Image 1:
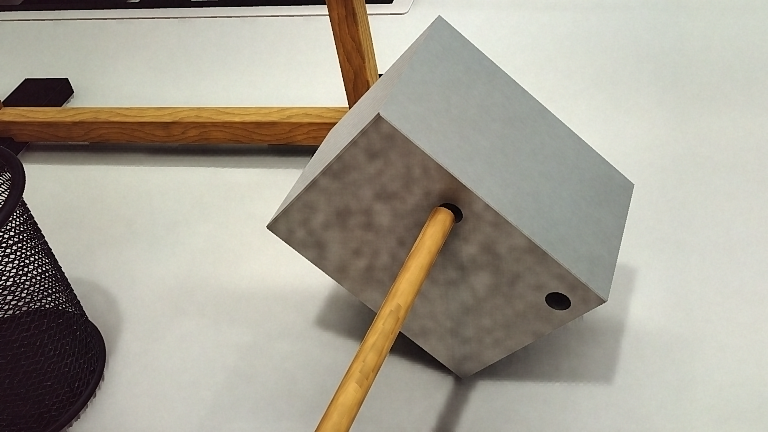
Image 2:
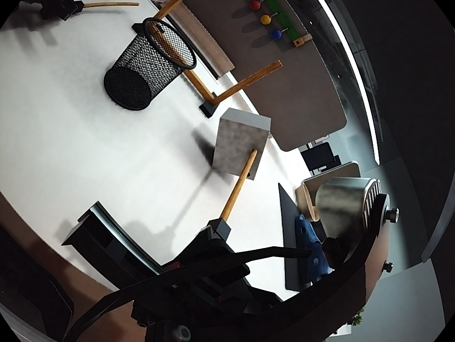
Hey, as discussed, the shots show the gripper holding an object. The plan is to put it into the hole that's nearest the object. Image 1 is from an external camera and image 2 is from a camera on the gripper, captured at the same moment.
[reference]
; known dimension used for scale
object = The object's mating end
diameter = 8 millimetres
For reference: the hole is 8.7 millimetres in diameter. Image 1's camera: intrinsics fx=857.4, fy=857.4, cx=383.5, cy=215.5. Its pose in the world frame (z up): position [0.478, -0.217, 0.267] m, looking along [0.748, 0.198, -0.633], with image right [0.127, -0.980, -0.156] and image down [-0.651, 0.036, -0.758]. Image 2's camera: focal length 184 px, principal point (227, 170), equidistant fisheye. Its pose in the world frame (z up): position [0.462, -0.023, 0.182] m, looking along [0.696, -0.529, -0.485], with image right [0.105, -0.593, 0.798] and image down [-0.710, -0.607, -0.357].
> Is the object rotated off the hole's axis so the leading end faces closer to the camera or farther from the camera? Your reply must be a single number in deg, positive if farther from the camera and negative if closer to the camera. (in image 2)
0.6
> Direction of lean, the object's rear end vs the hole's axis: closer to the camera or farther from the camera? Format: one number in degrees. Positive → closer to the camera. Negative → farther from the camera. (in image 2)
0.6
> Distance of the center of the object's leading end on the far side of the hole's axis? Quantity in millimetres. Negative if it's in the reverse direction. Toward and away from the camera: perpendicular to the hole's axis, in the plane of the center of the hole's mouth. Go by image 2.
-1.6
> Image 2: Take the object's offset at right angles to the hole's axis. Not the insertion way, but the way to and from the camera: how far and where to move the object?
1.6 mm farther from the camera
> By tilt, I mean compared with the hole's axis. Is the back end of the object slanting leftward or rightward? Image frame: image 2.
It slants leftward.
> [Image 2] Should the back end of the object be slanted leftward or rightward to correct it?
It should be slanted rightward.
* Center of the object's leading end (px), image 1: (444, 213)
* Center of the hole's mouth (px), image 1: (449, 213)
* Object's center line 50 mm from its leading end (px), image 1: (384, 330)
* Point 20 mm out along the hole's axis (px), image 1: (431, 254)
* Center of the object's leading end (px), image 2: (254, 150)
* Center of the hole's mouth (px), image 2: (254, 150)
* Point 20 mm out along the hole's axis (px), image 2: (253, 157)
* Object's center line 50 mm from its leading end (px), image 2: (247, 166)
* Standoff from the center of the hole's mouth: 1.7 mm
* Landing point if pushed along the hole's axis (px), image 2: (255, 150)
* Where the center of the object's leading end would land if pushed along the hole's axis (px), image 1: (446, 210)
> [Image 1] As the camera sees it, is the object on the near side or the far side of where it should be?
the near side
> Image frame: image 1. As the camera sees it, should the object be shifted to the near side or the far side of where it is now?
the far side
